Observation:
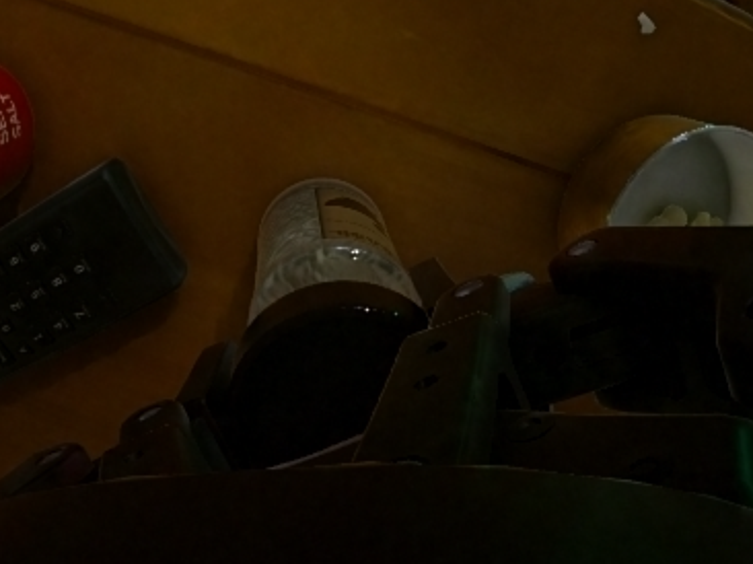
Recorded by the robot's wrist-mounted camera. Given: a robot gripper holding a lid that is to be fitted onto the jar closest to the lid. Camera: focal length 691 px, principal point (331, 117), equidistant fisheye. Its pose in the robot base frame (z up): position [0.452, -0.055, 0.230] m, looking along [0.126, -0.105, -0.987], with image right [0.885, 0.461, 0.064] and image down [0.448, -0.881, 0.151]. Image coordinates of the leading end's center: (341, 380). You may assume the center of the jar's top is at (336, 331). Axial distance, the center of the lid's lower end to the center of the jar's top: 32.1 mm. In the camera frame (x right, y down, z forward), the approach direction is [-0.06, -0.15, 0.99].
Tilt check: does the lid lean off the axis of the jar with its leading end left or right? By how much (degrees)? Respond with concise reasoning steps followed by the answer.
Leading end at (341, 380)
10 mm back along its center line: (344, 405)
If it were straight, that would be at (345, 405)
The difference has a component of 0.8 px left
At about 5.25 px/mm, that's 0.8 / 5.25 = 0.2 mm
Its back end leans asin(0.2 / 10) = 1° that way, so its leading end points right
Answer: Right, 1°
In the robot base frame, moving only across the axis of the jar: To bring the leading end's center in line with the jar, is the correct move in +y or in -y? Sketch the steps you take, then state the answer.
Move right ≈ 0.6 mm, along [0.81, 0.58, 0.00]
Move away from the camera ≈ 4.7 mm, along [0.58, -0.81, 0.00]
y: 0.6 × 0.58 + 4.7 × -0.81 = -3.5 mm
Answer: -y
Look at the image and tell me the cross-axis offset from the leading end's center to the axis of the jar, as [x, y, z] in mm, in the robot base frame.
[3.2, -3.4, 0.0]
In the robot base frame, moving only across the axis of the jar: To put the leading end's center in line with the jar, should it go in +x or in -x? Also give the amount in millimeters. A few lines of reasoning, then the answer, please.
Move right ≈ 0.6 mm, along [0.81, 0.58, 0.00]
Move away from the camera ≈ 4.7 mm, along [0.58, -0.81, 0.00]
x: 0.6 × 0.81 + 4.7 × 0.58 = 3.2 mm
Answer: +x, 3.2 mm
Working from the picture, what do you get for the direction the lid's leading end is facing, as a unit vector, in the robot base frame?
[0.02, 0.00, -1.00]
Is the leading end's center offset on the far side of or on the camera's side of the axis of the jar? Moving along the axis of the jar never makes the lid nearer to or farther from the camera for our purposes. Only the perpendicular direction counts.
Camera's side
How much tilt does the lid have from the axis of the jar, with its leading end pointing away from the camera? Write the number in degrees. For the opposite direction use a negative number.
1
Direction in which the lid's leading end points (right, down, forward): [-0.05, -0.14, 0.99]
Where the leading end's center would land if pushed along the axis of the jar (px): (331, 314)
